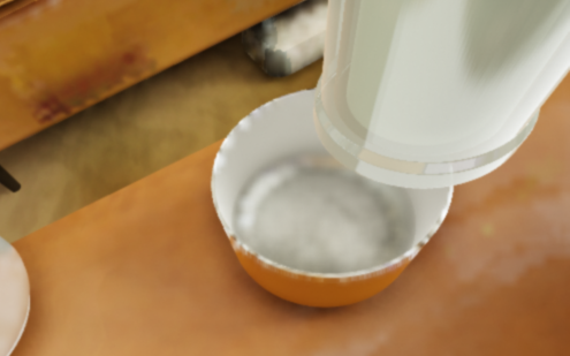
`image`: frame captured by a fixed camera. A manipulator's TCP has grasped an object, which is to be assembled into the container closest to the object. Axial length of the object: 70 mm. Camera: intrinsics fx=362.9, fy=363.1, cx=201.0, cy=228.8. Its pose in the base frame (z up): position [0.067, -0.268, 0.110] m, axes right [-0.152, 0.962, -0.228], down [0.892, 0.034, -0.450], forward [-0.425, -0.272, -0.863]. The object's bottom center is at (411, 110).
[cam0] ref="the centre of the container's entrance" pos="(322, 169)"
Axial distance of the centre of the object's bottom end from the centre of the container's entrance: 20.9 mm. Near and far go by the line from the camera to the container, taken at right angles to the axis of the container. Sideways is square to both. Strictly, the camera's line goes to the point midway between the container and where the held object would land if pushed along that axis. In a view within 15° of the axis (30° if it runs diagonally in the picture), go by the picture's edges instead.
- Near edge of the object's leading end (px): (398, 187)
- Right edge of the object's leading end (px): (525, 121)
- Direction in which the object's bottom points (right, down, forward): [0.22, 0.46, 0.86]
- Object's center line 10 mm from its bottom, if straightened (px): (429, 62)
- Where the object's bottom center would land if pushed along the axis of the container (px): (386, 178)
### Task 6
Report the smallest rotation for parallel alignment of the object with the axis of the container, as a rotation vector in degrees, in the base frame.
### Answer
[0, 0, 0]
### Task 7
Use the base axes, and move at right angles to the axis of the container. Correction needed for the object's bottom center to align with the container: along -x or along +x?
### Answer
-x
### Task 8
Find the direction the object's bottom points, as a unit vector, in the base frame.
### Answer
[0.01, -0.01, -1.00]
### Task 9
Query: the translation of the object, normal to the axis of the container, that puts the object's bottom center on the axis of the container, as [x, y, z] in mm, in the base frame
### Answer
[-2.7, -13.7, 0.0]
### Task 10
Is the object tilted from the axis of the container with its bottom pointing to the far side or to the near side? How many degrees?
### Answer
0.5° to the near side
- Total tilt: 0.6°
